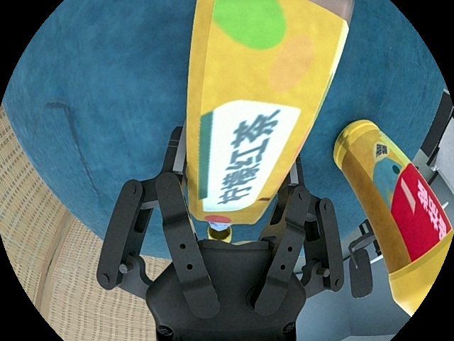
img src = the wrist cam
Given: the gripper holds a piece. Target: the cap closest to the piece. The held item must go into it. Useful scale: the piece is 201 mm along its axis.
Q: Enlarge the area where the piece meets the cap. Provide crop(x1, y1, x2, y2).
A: crop(160, 160, 260, 260)
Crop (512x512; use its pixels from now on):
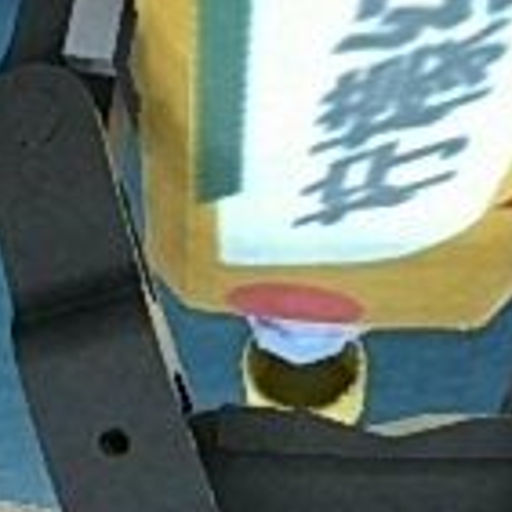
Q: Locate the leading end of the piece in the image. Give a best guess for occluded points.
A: (301, 314)
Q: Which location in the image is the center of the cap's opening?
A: (303, 360)
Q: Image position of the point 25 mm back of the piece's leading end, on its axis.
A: (315, 255)
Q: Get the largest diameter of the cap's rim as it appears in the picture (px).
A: 108
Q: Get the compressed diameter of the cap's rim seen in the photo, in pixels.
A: 93
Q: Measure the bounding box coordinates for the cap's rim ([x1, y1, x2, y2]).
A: [249, 314, 357, 407]
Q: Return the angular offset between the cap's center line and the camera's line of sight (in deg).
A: 26
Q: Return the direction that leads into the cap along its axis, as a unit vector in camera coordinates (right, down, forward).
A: [0.00, 0.73, 0.68]
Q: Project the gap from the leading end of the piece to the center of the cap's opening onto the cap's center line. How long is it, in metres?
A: 0.0213 m
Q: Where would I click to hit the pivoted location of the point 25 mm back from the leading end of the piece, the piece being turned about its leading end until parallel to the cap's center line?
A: (296, 249)
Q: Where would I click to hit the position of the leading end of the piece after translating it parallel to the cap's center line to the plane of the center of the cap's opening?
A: (304, 357)
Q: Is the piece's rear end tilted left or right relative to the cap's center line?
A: Right
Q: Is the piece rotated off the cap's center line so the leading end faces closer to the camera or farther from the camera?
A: Farther
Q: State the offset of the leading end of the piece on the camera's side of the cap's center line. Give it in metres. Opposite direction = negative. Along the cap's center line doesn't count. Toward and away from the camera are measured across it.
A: -0.0006
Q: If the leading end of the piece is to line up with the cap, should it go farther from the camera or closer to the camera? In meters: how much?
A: 0.0006 m closer
